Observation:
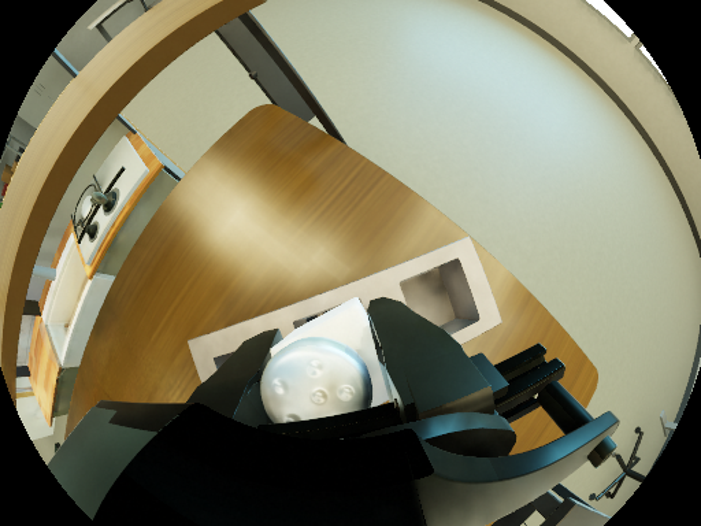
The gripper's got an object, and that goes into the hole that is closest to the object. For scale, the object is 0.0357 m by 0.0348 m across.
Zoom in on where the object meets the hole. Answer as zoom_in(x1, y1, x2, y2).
zoom_in(230, 260, 420, 450)
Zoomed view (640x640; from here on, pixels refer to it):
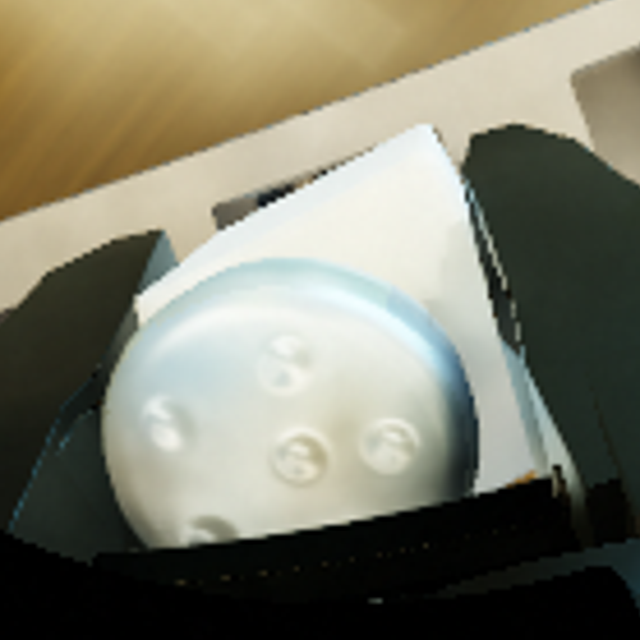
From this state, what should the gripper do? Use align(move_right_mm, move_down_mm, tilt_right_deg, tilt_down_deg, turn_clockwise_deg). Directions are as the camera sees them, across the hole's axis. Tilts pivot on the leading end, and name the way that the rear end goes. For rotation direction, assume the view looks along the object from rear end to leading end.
align(-2.1, -0.6, -1, -1, 8)
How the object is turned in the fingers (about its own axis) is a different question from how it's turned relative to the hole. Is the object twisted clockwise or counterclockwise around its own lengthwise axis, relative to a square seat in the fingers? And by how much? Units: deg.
counterclockwise, 14°
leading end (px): [376, 286]
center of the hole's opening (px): [361, 281]
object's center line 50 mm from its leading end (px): [358, 382]
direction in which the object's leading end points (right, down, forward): [0.00, 0.16, 0.99]
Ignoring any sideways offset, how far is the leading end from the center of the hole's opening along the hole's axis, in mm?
Unclear when looking along the axis: probably 0 to 6 mm. A side view would settle it.
